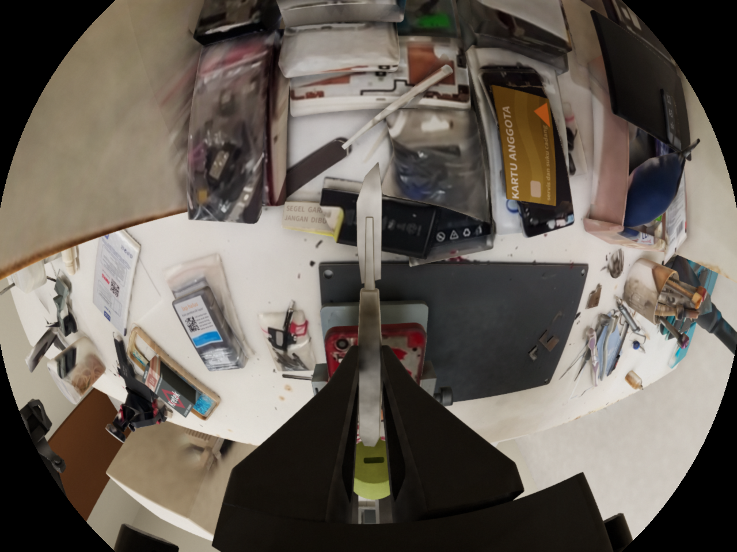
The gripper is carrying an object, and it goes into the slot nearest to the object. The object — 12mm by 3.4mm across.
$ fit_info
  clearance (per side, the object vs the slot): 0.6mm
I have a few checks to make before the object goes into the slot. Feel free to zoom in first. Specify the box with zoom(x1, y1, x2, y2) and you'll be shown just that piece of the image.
zoom(320, 400, 420, 500)
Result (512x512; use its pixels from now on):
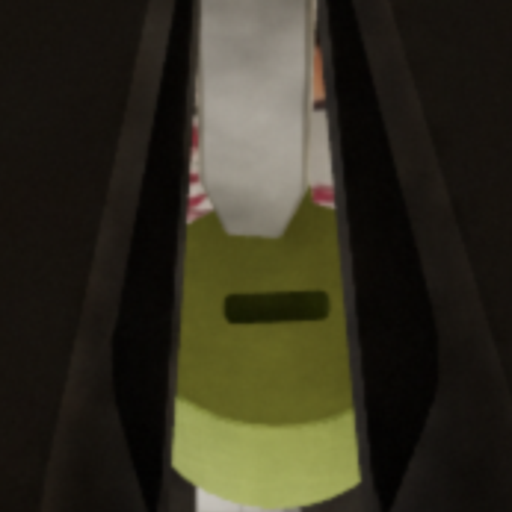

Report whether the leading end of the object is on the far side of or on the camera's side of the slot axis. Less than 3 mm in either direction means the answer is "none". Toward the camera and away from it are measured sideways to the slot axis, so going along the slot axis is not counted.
none

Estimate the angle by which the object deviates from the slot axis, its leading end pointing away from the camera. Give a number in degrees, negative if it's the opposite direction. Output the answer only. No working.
-1

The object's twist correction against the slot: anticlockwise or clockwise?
The twist correction is anticlockwise.

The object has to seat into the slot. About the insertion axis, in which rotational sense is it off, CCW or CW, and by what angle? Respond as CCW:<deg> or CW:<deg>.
CW:7

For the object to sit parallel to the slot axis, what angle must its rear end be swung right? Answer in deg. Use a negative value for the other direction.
0

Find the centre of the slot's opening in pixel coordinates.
(276, 307)

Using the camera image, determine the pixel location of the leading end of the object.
(254, 228)

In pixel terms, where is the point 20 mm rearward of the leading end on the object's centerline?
(254, 129)

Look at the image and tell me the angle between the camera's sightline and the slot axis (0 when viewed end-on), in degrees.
29

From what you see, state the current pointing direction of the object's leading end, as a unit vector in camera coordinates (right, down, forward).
[0.00, 0.94, 0.33]

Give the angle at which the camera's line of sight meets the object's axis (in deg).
33

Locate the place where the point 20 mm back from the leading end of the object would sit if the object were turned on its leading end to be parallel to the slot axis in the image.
(253, 131)

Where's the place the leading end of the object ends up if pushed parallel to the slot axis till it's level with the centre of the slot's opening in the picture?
(255, 306)
